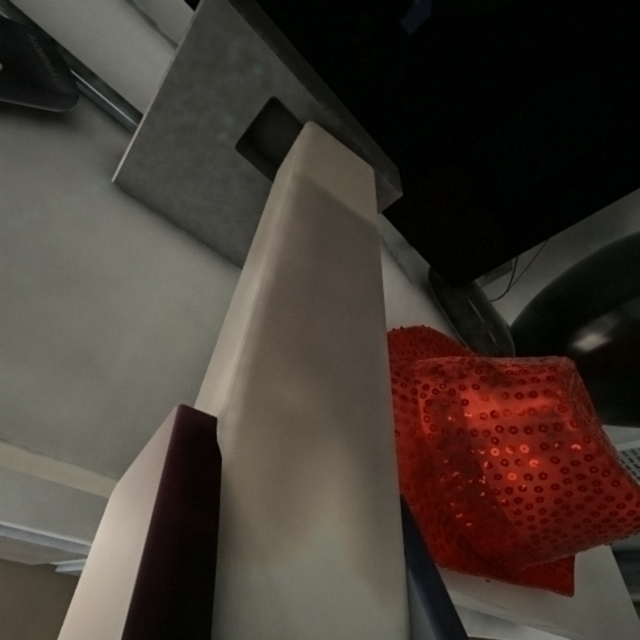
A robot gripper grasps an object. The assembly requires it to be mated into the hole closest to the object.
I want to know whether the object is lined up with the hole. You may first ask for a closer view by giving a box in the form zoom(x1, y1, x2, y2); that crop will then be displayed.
zoom(150, 10, 530, 390)
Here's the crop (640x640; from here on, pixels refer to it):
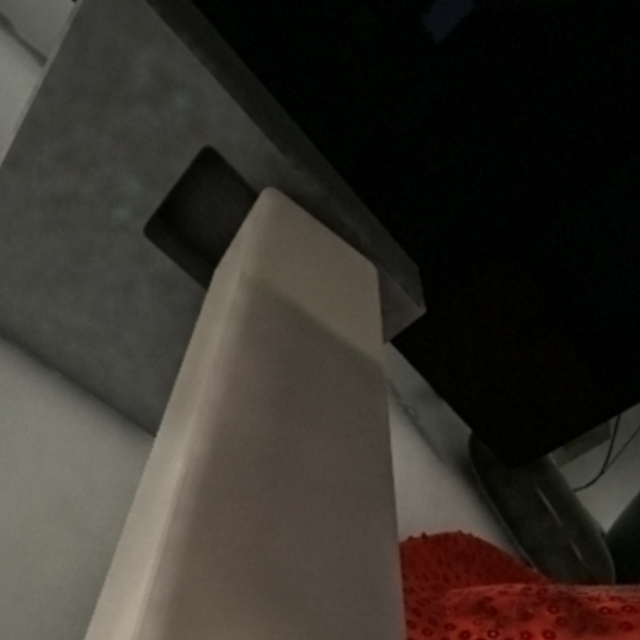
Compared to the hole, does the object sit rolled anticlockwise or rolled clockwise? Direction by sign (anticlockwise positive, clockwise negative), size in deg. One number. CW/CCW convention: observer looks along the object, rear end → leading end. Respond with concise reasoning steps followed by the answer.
Across its leading end, its midline runs from [242, 229] to [345, 304]
Matched to the hole, that would run from [249, 220] to [338, 311]
So it's rolled about 10° anticlockwise
=> 10
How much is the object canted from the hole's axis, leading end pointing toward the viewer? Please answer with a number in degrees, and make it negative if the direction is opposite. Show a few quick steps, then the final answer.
Leading end at [296, 268]
50 mm back along its center line: [278, 378]
If it were straight, that would be at [280, 383]
The difference has a component of 4.1 px toward the viewer
At about 4.29 px/mm, that's 4.1 / 4.29 = 1.0 mm
Its rear end leans asin(1.0 / 50) = 1° that way, so its leading end points away from the viewer
=> -1
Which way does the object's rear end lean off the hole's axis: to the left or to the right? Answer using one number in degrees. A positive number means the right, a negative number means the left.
-1
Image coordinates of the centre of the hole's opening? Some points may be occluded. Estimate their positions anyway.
[229, 244]
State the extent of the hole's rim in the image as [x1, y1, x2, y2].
[139, 140, 318, 326]
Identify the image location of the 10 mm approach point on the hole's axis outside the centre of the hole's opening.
[224, 262]
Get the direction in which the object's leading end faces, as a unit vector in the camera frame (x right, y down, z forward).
[0.08, -0.73, 0.67]
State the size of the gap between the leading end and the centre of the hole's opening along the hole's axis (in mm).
2.3 mm
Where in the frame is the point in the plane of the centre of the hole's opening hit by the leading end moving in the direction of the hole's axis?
[296, 264]
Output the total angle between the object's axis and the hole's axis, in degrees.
1°
